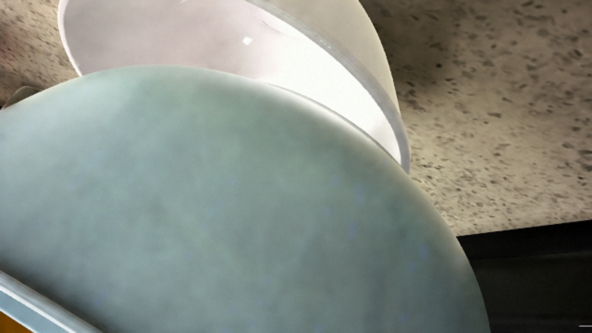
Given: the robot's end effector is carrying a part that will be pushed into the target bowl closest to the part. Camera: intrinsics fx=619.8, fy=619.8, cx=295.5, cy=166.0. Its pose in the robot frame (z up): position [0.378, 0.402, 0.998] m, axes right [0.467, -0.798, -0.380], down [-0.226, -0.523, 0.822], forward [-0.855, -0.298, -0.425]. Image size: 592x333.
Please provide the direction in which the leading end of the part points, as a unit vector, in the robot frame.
[0.04, -0.11, -0.99]
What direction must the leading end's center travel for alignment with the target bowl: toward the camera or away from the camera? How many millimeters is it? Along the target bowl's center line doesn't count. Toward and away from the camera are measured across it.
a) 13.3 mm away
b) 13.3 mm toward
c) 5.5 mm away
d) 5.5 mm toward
a
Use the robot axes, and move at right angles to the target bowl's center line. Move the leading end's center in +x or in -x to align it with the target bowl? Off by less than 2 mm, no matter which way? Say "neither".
-x
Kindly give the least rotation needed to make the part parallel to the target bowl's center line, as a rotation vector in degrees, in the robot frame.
[6, 2, 0]
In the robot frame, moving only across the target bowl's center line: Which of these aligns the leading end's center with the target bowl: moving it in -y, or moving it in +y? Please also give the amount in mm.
+y, 26.4 mm
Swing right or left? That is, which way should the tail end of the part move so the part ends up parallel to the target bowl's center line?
Right
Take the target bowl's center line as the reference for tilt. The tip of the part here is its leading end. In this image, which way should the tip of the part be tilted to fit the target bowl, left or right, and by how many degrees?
Left, 6 degrees
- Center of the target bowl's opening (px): x=228, y=112
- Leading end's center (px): x=305, y=168
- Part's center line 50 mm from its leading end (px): x=222, y=303
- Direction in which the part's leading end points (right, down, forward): [0.48, -0.77, 0.42]
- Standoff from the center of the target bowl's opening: 12.4 mm
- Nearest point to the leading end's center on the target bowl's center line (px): x=212, y=141
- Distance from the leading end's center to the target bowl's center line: 33.7 mm
